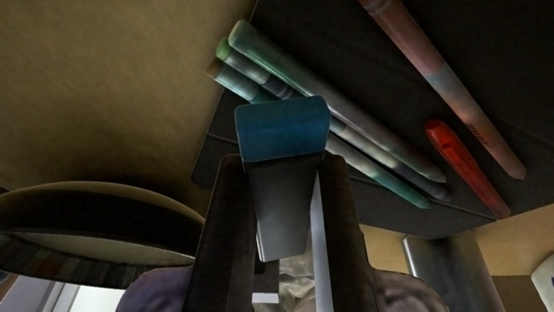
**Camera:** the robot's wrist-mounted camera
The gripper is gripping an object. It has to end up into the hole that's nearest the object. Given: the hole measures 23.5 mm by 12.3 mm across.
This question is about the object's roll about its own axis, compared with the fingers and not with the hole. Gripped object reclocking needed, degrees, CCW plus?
-13°

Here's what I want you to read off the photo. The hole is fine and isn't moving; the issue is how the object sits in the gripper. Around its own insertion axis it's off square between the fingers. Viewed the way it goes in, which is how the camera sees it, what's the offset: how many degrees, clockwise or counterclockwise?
13 degrees counterclockwise

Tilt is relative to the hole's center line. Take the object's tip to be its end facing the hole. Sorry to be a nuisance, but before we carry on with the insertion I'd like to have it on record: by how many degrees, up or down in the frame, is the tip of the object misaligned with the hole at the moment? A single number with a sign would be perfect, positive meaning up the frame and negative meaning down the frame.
-5°

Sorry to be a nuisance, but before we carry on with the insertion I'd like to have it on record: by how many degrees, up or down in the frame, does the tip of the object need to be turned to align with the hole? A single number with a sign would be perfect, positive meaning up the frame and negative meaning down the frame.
+5°

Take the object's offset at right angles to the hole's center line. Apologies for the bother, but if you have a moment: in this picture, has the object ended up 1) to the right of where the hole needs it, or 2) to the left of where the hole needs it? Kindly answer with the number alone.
1

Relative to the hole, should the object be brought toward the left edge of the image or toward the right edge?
It should be brought toward the left edge.

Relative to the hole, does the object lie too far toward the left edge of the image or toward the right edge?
It lies too far toward the right edge.

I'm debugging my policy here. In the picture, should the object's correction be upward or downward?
Upward

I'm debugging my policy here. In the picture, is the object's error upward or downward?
Downward

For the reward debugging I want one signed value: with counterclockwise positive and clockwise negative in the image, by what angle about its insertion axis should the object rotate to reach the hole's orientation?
-13°

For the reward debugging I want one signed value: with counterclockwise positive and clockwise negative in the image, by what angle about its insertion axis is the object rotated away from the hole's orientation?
13°

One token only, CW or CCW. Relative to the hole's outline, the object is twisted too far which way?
CCW
